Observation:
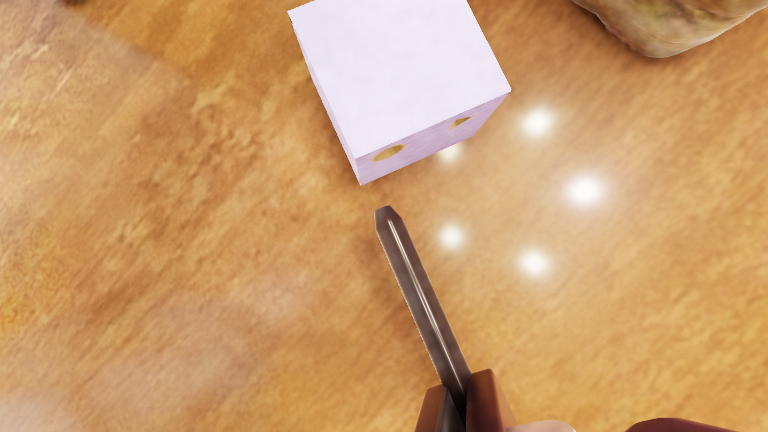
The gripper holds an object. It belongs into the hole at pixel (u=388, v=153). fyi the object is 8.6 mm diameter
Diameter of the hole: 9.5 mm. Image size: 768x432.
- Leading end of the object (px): [382, 209]
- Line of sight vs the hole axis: 76 degrees
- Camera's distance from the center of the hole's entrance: 10.2 cm
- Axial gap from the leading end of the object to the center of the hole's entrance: 14.6 mm
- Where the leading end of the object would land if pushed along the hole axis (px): [362, 165]
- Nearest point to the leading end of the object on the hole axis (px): [408, 196]

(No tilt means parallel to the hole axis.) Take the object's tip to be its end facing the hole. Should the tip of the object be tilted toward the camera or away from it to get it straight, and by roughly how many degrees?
Toward the camera, 4°

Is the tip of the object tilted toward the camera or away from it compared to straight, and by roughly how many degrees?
Away from the camera, 4°

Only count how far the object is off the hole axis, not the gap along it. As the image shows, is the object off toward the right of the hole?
No

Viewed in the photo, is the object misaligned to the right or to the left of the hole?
Left
